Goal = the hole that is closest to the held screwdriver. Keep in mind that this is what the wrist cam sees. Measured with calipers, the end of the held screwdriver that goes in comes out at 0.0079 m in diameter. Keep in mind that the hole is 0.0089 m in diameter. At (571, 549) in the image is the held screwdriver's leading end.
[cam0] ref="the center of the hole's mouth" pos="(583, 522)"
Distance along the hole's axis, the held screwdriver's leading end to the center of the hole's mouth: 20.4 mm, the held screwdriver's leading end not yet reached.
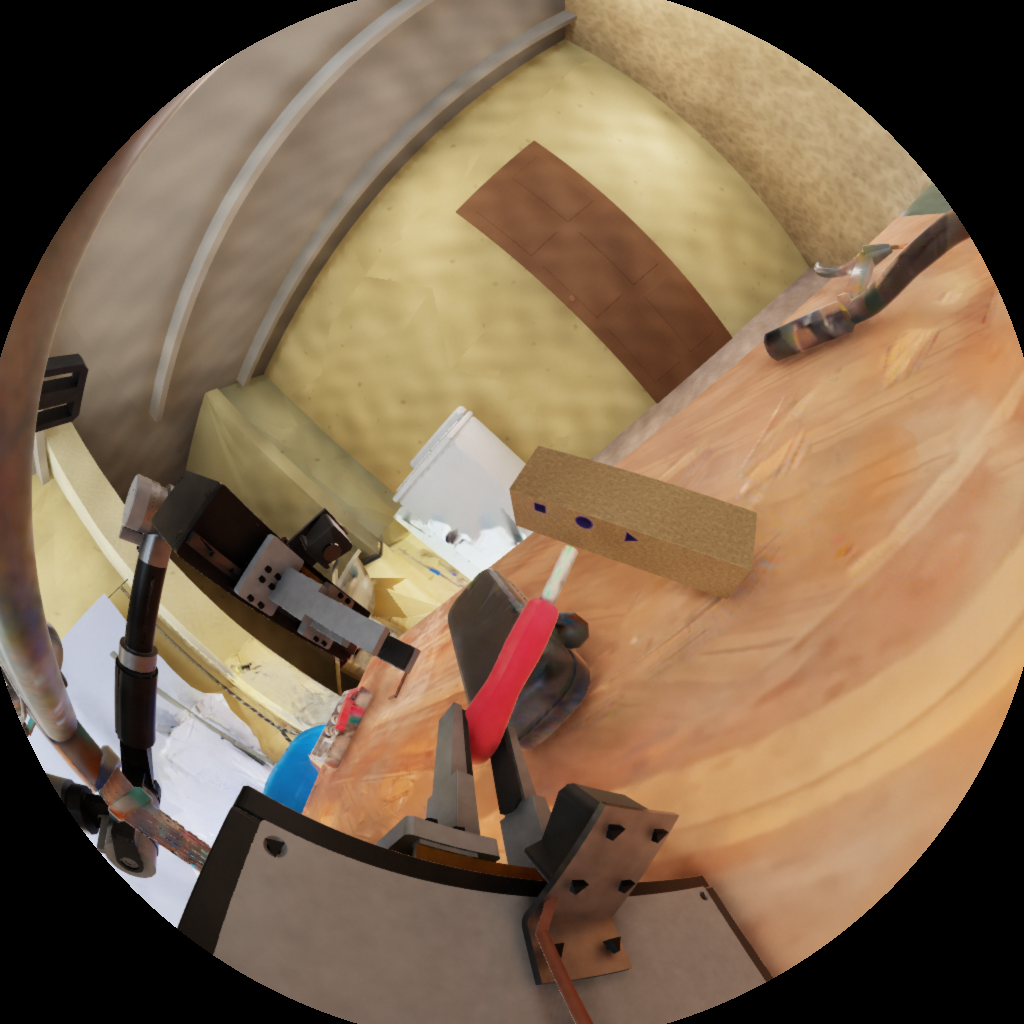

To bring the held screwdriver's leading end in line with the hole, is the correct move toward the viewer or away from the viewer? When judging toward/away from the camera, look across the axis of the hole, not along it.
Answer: Away
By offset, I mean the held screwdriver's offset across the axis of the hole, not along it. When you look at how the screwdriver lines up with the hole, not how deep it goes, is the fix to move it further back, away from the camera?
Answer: Yes
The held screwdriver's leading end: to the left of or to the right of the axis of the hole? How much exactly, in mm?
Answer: 0 mm
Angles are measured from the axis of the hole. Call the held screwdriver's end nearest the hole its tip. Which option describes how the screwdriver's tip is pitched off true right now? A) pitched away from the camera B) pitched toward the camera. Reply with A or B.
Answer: B
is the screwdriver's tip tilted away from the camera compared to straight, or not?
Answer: no
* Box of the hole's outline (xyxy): [576, 517, 591, 528]
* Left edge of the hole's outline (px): (576, 519)
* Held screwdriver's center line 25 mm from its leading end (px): (550, 593)
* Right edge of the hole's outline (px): (591, 526)
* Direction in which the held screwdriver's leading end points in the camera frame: [0.45, -0.80, 0.39]
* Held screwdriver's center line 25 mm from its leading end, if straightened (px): (550, 590)
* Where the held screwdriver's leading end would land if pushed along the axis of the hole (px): (585, 519)
